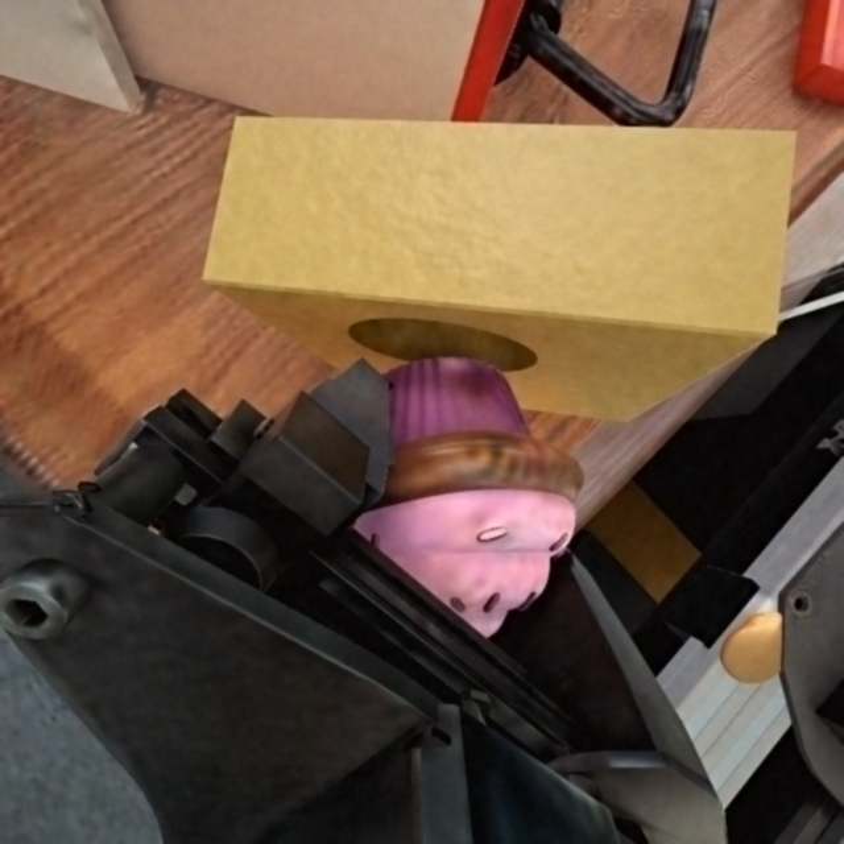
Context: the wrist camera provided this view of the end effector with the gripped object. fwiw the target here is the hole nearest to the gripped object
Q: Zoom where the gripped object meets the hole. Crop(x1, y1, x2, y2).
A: crop(280, 280, 710, 710)
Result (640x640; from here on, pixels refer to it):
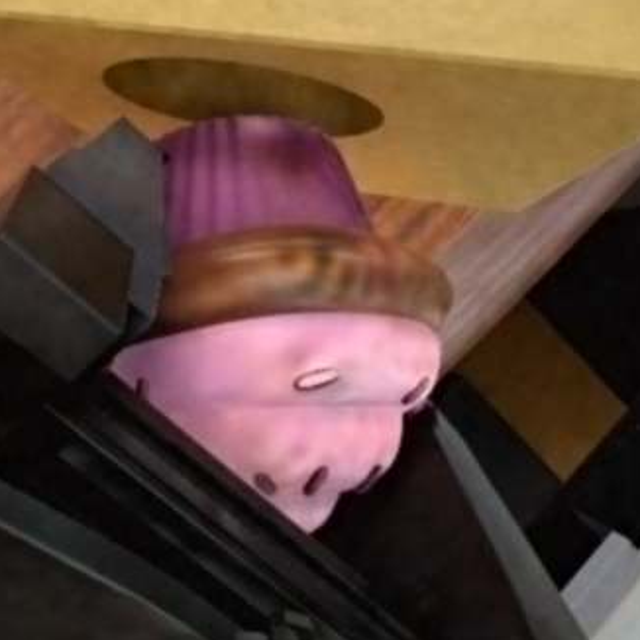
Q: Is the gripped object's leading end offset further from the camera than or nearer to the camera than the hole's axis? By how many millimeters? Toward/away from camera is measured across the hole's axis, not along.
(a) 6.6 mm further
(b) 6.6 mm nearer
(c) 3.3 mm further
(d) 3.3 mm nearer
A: a
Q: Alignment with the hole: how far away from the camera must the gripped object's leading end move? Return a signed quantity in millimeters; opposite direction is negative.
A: -6.6
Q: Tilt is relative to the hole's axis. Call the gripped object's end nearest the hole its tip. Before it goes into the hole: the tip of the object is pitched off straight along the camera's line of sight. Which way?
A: Away from the lens
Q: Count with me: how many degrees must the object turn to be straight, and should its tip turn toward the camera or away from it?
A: 16.6 degrees, toward the camera.
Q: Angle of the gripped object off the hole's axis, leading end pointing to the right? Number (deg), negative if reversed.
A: -13.3
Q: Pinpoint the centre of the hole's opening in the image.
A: (241, 103)
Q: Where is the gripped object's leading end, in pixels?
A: (234, 160)
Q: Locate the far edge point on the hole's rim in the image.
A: (237, 131)
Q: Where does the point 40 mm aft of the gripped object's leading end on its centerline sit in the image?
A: (261, 438)
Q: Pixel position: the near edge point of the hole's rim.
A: (247, 63)
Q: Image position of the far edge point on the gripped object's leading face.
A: (233, 200)
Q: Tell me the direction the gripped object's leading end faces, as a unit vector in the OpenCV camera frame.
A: [-0.08, -0.93, 0.37]
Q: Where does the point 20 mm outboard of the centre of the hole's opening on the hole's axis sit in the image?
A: (219, 243)
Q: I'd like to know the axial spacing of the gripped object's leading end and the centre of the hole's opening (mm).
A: 7.2 mm
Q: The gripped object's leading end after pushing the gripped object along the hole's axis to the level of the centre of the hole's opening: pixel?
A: (241, 114)
